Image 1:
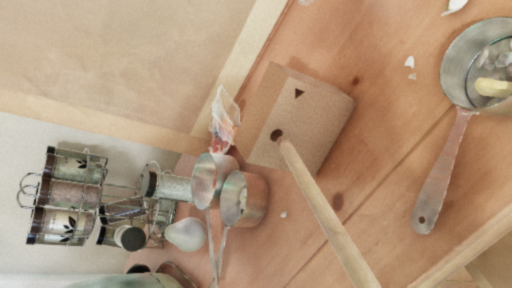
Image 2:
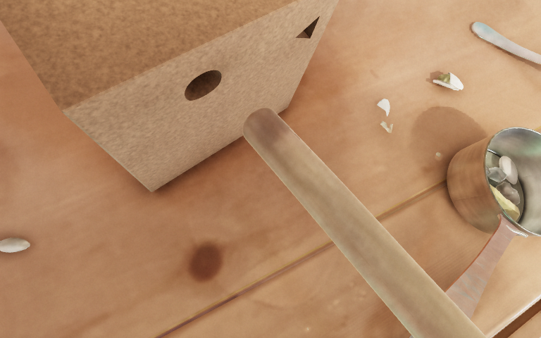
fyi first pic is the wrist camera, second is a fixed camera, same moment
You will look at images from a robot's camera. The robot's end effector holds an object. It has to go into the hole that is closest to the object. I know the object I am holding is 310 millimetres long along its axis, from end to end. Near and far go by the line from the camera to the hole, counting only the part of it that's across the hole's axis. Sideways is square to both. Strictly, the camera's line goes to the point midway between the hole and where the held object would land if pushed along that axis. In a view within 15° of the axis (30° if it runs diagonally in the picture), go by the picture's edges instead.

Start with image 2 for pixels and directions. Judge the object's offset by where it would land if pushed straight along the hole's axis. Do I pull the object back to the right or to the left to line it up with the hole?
left
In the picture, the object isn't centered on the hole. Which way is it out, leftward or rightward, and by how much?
Rightward, 6.1 mm
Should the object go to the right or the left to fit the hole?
It should go to the left.
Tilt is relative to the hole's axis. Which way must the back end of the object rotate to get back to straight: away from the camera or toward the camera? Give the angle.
Away from the camera, 10°
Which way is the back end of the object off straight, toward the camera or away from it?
Toward the camera, by 10°.
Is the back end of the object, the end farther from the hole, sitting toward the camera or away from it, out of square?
Toward the camera
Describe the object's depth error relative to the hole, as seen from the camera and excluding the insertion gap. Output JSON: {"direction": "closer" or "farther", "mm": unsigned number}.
{"direction": "closer", "mm": 4.4}
